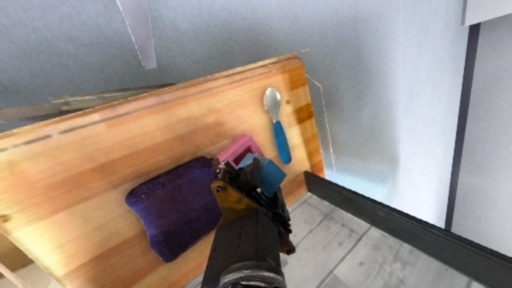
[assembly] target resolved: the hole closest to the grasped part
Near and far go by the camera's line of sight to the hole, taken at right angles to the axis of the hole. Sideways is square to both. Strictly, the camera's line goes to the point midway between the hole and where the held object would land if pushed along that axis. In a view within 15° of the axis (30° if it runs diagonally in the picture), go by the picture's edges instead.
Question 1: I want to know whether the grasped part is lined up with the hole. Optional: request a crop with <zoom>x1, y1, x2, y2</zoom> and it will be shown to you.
<zoom>200, 110, 300, 210</zoom>
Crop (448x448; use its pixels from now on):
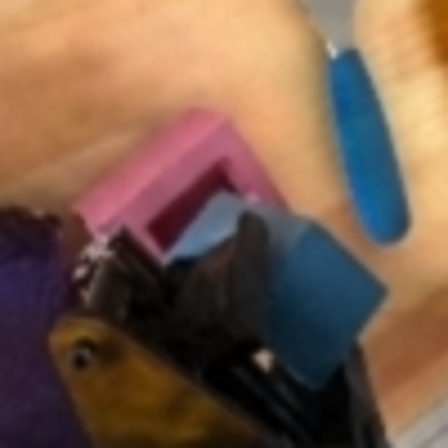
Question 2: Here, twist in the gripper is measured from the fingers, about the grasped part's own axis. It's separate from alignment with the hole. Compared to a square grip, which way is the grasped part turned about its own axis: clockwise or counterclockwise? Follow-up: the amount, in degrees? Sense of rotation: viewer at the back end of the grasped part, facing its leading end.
6 deg counterclockwise
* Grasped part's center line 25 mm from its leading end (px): [255, 273]
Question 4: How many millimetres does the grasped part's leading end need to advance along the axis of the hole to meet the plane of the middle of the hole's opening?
Can't tell exactly from this far: about 0 to 23 mm. A closer look would settle it.
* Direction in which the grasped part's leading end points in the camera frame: [-0.40, -0.07, 0.91]
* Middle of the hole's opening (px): [214, 228]
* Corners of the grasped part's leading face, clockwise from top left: [219, 187], [283, 245], [225, 322], [156, 266]
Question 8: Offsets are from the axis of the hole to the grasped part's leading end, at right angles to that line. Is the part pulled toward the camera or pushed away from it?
pushed
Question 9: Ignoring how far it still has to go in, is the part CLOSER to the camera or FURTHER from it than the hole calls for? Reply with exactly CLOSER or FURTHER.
FURTHER
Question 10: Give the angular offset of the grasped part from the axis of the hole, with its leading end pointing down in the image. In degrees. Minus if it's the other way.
+1
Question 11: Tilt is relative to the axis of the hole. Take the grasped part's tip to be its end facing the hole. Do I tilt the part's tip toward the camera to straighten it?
Yes.
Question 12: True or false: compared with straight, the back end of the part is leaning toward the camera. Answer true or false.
true
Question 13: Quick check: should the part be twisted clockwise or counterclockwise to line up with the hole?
clockwise
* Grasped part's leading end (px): [222, 255]
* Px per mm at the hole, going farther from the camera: 2.8
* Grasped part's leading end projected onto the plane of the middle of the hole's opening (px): [215, 251]
